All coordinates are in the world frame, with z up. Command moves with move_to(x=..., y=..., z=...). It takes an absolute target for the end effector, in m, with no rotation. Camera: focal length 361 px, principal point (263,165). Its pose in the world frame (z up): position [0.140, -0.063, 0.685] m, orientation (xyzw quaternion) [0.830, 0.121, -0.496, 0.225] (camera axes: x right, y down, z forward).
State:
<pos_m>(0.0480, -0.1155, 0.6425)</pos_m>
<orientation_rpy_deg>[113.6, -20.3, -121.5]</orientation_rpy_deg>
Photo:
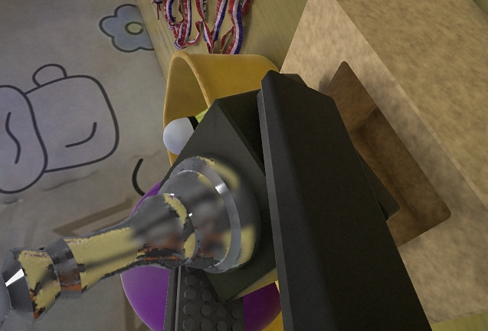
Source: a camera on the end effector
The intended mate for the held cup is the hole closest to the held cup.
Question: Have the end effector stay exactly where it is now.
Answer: move_to(x=0.0480, y=-0.1155, z=0.6425)

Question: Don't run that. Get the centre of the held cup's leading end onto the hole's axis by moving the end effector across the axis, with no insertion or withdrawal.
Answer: move_to(x=0.0579, y=-0.1121, z=0.6425)
